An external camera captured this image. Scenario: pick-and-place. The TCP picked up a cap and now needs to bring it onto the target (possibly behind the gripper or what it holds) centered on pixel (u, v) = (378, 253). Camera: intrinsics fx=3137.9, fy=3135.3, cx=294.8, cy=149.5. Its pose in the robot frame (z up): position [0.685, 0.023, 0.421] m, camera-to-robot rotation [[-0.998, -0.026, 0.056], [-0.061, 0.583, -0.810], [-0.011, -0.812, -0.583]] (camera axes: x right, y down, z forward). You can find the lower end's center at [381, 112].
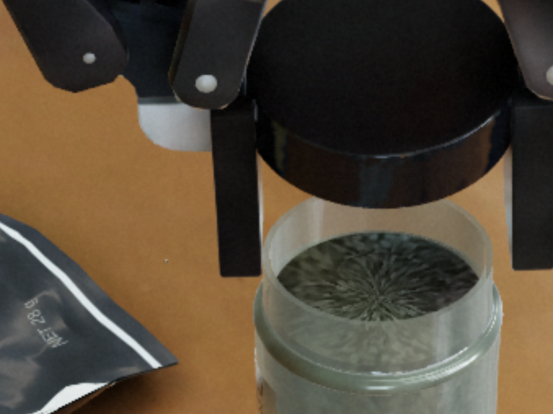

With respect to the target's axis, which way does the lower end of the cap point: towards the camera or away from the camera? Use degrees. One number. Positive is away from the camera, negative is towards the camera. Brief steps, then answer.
Lower end at [381, 112]
10 mm back along its center line: [381, 69]
If it were straight, that would be at [381, 62]
The difference has a component of 5.7 px towards the camera
At about 3.45 px/mm, that's 5.7 / 3.45 = 1.7 mm
Its top leans asin(1.7 / 10) = 10° that way, so its lower end points away from the camera
=> 10

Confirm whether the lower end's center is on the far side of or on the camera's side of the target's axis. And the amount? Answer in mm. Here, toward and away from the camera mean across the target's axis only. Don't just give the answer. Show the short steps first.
Lower end at [381, 112], target at [378, 253]
Gap along the axis ≈ 34.6 mm
Pushed straight on, it lands at [380, 277]
Its miss has a component of 24.7 px towards the camera
Scale that way ≈ 3.56 px/mm
Offset = 24.7 / 3.56 = 6.9 mm
=> 6.9 mm to the camera's side

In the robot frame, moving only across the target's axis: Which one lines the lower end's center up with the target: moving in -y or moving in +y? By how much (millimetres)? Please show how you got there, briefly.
Move right ≈ -0.4 mm, along [-1.00, -0.04, 0.00]
Move away from the camera ≈ 6.9 mm, along [0.04, -1.00, 0.00]
y: -0.4 × -0.04 + 6.9 × -1.0 = -6.9 mm
=> 6.9 mm -y

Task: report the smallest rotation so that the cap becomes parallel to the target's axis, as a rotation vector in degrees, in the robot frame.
[9, 0, 0]

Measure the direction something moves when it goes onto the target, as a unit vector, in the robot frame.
[0.00, 0.00, -1.00]

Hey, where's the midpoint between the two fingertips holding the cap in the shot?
[385, 243]

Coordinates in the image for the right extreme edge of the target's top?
[494, 253]

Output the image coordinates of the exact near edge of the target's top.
[377, 326]

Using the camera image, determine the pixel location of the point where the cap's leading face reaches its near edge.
[380, 210]

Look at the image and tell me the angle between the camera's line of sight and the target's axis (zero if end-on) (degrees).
52
